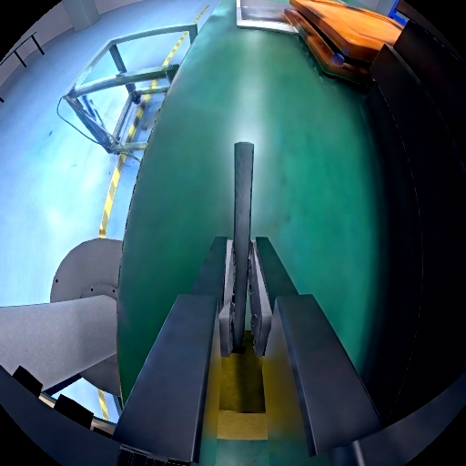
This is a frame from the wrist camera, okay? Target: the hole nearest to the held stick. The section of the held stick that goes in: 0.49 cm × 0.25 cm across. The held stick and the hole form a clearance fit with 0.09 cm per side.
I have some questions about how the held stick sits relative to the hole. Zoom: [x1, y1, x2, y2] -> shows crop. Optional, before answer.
[180, 270, 280, 370]
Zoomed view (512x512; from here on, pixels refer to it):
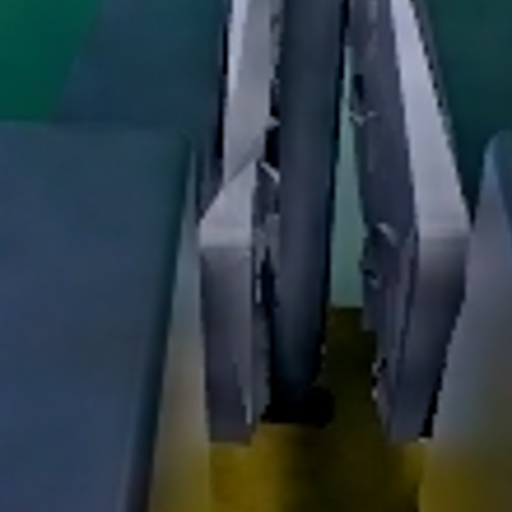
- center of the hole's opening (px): (292, 404)
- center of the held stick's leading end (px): (292, 403)
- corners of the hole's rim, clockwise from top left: (252, 382), (332, 389), (332, 426), (250, 420)
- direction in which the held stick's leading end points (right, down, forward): [-0.03, 1.00, 0.09]
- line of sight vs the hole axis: 41°
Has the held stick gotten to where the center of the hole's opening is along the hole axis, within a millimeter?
yes
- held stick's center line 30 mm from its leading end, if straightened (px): (343, 109)
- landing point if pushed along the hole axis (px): (291, 405)
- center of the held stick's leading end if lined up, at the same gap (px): (292, 401)
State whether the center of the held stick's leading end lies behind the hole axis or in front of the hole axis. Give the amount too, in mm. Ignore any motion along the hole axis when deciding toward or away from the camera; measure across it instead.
in front, 0.1 mm
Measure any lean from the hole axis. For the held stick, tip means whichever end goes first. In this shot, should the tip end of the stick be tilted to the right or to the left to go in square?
It should be tilted to the left.
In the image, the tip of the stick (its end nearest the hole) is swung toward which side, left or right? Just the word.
right
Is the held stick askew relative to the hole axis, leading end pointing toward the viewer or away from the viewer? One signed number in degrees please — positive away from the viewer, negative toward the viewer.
-10
